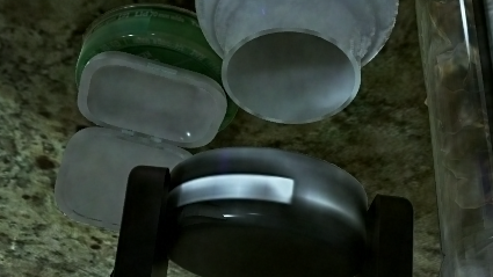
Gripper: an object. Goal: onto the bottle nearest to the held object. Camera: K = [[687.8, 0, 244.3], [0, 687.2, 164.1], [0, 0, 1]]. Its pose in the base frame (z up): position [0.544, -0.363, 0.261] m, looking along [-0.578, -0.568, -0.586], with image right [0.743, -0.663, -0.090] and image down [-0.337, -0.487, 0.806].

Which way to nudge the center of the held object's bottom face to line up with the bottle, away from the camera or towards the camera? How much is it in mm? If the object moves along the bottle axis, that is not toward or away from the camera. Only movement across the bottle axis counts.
Towards, 0.6 mm

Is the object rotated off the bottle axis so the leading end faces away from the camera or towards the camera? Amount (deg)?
Towards, 9 degrees

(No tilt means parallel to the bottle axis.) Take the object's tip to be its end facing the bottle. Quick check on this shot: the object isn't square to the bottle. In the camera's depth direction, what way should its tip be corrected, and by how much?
Away from the camera, 9°

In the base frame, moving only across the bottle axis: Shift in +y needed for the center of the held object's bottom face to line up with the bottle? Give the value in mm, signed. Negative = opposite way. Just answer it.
-1.6

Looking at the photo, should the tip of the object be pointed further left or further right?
It should be pointed further left.

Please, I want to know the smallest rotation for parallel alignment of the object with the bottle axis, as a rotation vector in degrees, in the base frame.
[-5, 7, 0]

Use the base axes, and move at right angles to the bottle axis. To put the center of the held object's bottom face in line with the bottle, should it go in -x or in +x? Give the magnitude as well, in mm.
+x, 2.6 mm

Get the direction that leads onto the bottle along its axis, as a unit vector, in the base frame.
[0.00, 0.00, -1.00]

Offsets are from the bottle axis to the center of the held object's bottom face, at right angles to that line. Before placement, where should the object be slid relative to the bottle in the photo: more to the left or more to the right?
It should be slid more to the right.

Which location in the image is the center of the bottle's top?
(290, 79)

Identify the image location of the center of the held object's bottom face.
(266, 193)

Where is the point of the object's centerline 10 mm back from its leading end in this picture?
(261, 240)

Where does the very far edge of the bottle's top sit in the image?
(286, 124)

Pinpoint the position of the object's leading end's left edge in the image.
(168, 183)

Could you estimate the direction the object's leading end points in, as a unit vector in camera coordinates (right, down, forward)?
[0.12, -0.88, 0.45]

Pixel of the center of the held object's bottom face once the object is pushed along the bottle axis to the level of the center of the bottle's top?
(276, 80)
